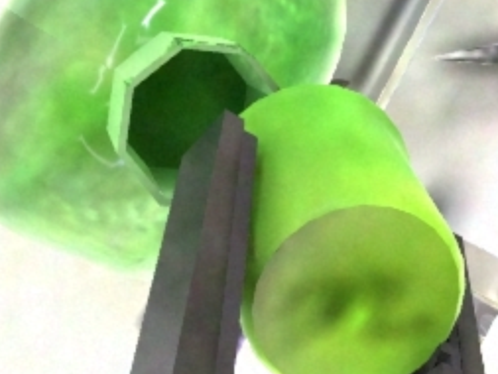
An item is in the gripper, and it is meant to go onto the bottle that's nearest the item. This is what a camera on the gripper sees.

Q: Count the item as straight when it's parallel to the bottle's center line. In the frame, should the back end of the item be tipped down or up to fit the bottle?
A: up

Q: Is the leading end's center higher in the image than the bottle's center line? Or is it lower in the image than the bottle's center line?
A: lower

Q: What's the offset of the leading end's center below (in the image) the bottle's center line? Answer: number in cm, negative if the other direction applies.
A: 0.98

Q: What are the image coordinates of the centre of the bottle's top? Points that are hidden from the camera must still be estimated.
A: (205, 125)

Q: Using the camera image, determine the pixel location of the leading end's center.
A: (307, 182)

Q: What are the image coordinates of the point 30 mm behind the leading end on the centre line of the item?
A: (351, 275)

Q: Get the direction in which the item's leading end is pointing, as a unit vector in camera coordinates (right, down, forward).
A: [-0.24, -0.24, 0.94]

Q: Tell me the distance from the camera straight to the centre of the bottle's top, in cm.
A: 17.4 cm

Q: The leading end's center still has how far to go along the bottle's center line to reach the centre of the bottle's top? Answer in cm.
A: Can't tell exactly from nearly end-on: probably 0.00 to 1.20 cm. A look from the side would help.

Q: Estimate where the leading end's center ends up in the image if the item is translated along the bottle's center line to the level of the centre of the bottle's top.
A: (298, 175)

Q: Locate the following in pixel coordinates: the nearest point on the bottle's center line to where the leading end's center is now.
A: (211, 130)

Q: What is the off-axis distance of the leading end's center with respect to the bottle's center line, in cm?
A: 1.94 cm
